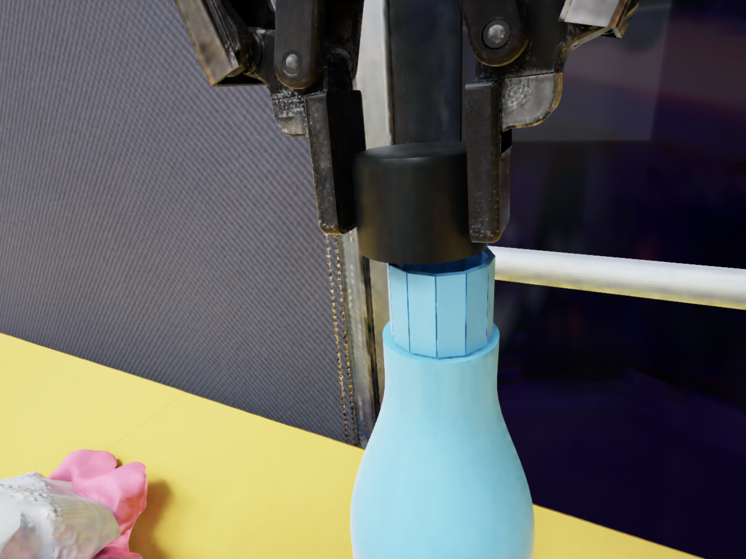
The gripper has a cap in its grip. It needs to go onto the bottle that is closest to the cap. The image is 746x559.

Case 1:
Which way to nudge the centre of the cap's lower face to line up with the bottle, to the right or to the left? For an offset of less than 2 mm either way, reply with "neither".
right
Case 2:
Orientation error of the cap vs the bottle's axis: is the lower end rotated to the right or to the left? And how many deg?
0.9° right
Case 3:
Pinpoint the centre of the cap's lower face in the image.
(422, 245)
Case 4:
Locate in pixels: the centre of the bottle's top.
(439, 255)
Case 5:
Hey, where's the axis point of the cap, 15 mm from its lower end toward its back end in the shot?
(420, 193)
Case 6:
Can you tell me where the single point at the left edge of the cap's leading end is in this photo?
(359, 247)
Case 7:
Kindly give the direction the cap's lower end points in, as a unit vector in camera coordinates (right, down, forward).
[0.07, 0.94, 0.33]
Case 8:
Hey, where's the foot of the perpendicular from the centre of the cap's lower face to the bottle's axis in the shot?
(439, 243)
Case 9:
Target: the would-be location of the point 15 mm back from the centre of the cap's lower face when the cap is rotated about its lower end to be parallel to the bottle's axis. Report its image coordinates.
(421, 194)
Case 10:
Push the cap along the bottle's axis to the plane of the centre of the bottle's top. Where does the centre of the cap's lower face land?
(422, 256)
